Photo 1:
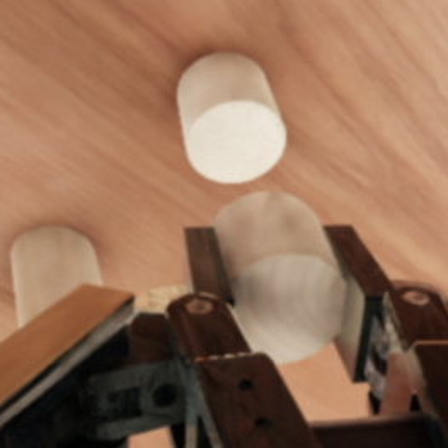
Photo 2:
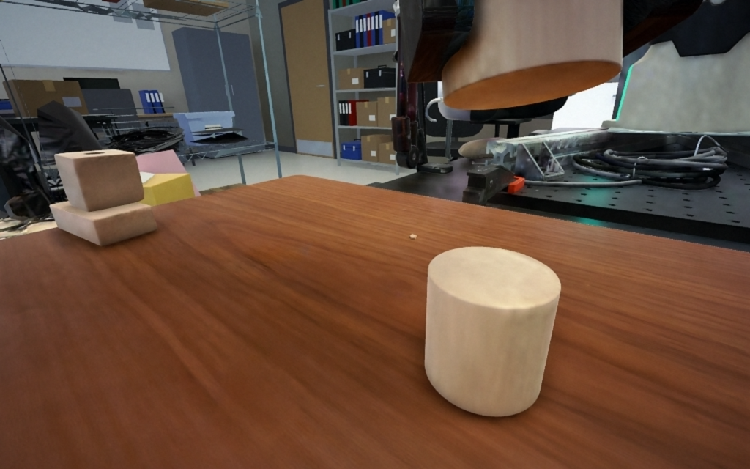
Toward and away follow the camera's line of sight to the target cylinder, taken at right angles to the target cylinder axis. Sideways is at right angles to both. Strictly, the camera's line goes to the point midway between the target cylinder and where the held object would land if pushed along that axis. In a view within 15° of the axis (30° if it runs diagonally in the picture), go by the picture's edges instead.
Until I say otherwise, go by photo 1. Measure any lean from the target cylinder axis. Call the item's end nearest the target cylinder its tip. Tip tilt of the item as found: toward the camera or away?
As found, the tip is tilted 14.0° away from the camera.

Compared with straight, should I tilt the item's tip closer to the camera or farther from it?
Closer to the camera.

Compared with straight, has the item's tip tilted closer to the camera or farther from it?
Farther from the camera.

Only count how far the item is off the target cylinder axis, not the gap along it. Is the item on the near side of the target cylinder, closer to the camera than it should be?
No

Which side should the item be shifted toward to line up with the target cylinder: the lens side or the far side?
the lens side

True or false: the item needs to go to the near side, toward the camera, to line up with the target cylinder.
True
